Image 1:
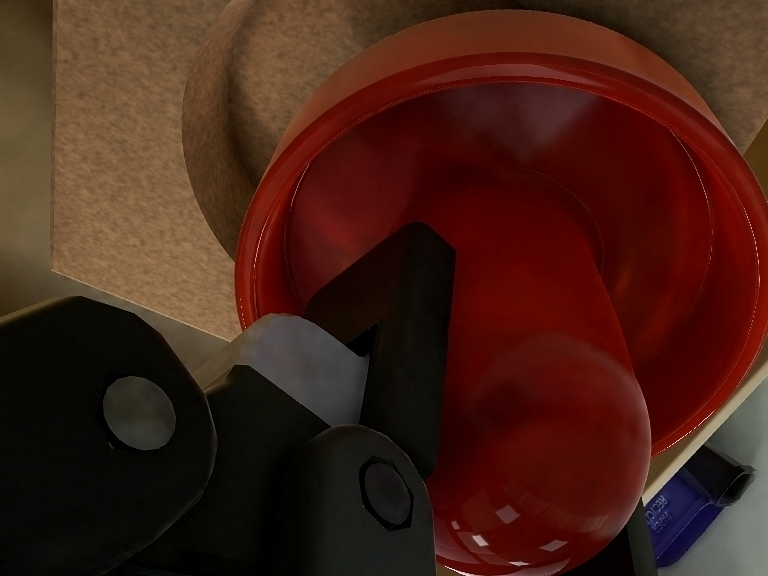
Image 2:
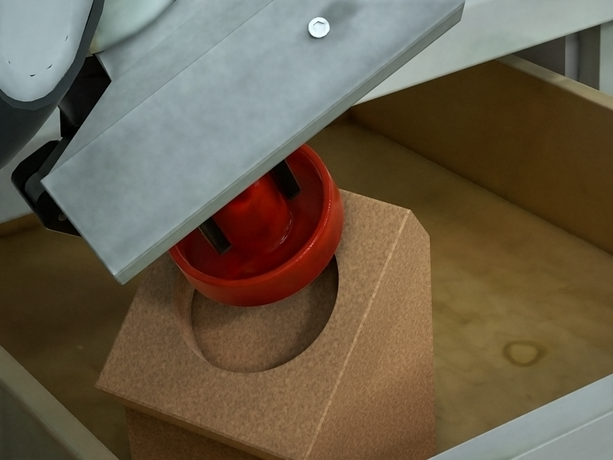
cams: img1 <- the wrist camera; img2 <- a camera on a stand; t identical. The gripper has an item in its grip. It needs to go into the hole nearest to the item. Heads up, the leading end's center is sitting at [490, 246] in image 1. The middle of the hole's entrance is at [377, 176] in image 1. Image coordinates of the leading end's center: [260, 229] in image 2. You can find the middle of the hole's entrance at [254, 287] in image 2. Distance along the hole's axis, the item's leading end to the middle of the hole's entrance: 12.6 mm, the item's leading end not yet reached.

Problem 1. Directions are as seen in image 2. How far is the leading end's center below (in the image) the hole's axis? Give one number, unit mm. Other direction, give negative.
-21.3
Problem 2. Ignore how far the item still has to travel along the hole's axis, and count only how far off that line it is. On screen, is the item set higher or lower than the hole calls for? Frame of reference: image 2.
higher
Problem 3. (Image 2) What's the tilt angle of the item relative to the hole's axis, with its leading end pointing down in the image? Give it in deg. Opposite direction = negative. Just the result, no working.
8
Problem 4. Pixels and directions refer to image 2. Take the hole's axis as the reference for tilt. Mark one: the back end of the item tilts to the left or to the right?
right
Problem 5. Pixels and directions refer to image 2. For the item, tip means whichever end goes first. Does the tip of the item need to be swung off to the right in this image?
Yes.
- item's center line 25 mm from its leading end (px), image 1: [495, 343]
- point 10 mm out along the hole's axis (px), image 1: [363, 201]
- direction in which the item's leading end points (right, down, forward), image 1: [0.09, -0.57, 0.82]
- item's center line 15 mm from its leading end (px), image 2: [249, 212]
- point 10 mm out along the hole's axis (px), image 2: [246, 280]
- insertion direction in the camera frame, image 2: [0.31, 0.35, 0.88]
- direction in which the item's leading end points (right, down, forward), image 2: [0.28, 0.48, 0.83]
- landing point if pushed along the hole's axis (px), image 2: [270, 239]
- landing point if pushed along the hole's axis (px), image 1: [498, 211]
